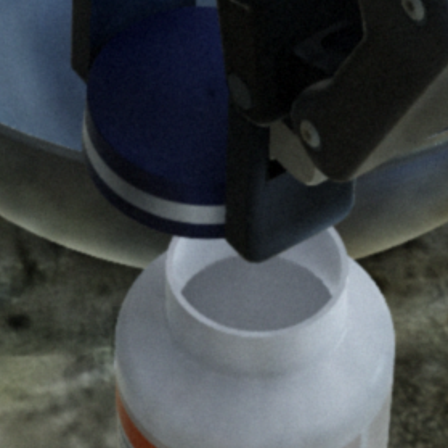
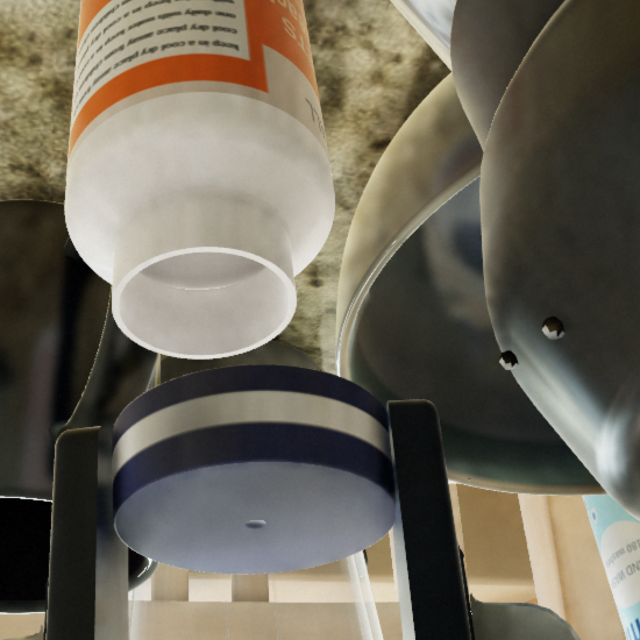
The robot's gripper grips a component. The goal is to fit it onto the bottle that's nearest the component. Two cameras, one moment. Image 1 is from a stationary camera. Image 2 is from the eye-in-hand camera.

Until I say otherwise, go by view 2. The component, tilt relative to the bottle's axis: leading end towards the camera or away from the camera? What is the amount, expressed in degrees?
Towards, 1°
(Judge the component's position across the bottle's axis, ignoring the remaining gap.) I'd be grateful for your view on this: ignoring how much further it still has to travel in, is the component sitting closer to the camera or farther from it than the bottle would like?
closer
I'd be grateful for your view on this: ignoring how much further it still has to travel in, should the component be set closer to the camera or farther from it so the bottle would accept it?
farther
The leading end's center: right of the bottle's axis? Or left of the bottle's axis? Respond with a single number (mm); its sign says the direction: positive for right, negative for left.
+6.1
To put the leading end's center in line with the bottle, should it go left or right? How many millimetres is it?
Left, 6.1 mm
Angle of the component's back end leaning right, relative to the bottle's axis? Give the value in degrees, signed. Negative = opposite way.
-1
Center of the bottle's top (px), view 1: (257, 264)
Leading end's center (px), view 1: (203, 146)
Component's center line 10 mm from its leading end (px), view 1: (205, 106)
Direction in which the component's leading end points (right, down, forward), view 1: [-0.09, 0.59, 0.80]
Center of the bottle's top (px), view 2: (204, 307)
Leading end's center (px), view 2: (250, 436)
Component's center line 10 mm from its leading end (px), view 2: (254, 500)
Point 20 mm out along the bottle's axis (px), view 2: (208, 408)
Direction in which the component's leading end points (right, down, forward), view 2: [-0.03, -0.79, 0.61]
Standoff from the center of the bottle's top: 29.4 mm
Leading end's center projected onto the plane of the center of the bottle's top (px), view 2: (239, 278)
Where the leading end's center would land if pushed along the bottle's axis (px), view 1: (202, 257)
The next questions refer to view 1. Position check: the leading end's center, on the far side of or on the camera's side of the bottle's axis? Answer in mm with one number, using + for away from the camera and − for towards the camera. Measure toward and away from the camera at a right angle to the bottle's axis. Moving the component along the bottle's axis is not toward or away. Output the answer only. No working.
+1.3
